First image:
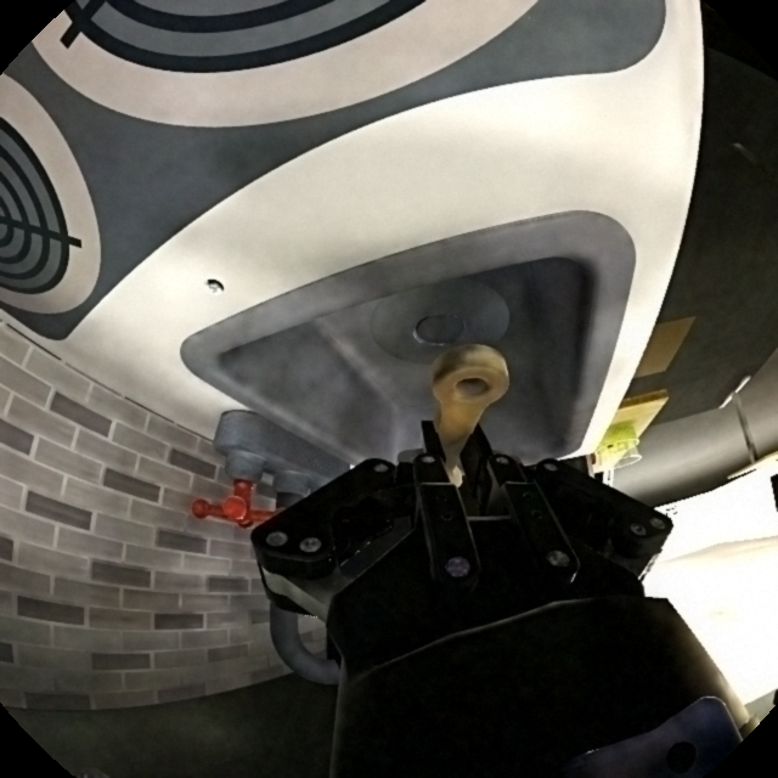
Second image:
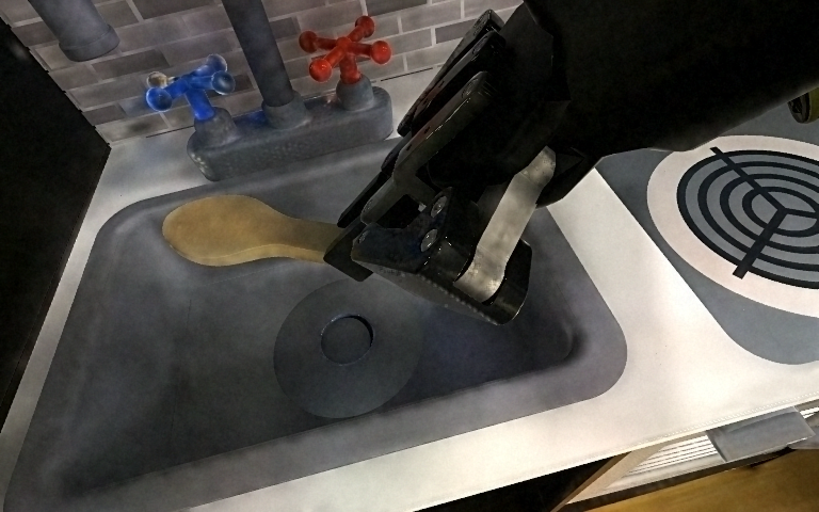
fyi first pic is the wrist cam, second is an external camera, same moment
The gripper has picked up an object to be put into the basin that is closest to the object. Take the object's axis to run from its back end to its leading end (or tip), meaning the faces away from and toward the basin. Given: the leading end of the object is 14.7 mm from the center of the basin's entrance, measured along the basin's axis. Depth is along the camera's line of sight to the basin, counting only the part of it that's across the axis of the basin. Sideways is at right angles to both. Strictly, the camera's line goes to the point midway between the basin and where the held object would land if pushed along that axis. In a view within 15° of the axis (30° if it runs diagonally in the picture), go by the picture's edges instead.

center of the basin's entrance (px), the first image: (445, 425)
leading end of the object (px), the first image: (447, 443)
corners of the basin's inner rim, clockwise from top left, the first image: (200, 361), (600, 247), (563, 453), (393, 478)
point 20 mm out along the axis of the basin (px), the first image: (447, 457)
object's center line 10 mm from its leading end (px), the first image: (448, 460)
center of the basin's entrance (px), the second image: (309, 272)
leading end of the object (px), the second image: (320, 253)
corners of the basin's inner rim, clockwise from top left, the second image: (122, 218), (475, 131), (599, 355), (33, 508)
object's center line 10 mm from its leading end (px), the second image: (316, 240)
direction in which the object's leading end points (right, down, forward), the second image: [0.00, 0.61, 0.79]
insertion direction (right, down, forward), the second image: [0.13, 0.61, 0.78]
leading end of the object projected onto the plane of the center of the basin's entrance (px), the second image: (329, 271)
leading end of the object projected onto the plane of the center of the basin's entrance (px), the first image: (445, 419)
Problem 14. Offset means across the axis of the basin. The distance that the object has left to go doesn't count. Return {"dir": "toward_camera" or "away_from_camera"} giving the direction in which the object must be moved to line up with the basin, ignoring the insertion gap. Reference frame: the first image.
{"dir": "away_from_camera"}
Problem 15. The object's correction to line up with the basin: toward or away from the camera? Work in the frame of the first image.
Away
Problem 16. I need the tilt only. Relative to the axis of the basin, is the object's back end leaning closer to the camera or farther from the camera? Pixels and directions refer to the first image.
closer
